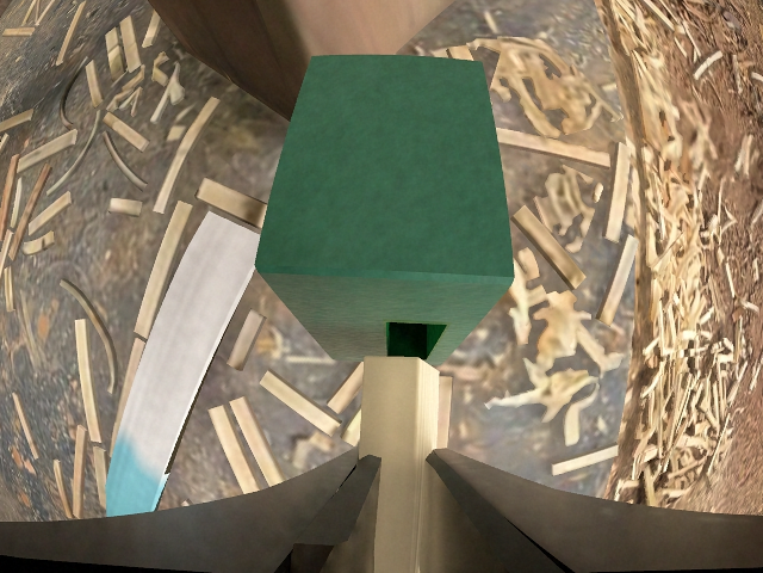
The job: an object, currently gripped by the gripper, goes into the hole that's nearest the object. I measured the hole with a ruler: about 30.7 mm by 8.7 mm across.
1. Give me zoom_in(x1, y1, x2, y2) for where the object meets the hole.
zoom_in(220, 153, 640, 573)
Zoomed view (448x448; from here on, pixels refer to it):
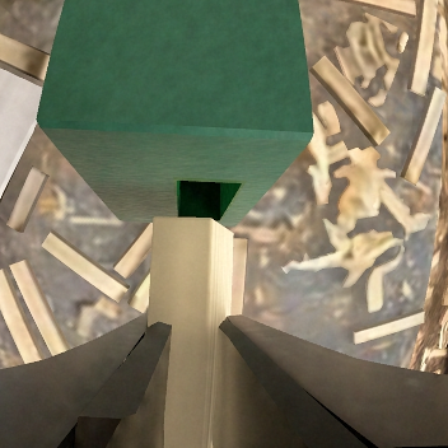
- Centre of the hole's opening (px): [202, 205]
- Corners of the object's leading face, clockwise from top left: [152, 216], [212, 217], [233, 232], [194, 231]
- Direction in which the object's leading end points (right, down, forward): [0.05, -0.96, 0.28]
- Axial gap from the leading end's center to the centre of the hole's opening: 3.6 mm
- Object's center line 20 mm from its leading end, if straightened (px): [195, 345]
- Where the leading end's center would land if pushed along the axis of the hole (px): [202, 205]

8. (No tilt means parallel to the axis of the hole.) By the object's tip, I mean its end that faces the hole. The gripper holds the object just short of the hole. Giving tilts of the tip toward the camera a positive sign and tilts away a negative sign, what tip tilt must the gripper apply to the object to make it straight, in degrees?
-4°

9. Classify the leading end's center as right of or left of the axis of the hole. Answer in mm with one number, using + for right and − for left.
-0.1

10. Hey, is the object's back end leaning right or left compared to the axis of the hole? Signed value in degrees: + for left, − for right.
-1

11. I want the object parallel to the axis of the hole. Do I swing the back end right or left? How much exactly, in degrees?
1 degree left

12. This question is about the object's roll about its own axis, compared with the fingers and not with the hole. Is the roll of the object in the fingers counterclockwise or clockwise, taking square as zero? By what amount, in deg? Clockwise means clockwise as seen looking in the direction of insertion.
13 degrees counterclockwise

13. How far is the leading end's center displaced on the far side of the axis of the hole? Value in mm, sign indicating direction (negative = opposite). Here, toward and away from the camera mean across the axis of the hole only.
-0.2

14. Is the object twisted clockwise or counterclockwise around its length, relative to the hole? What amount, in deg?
13 degrees counterclockwise
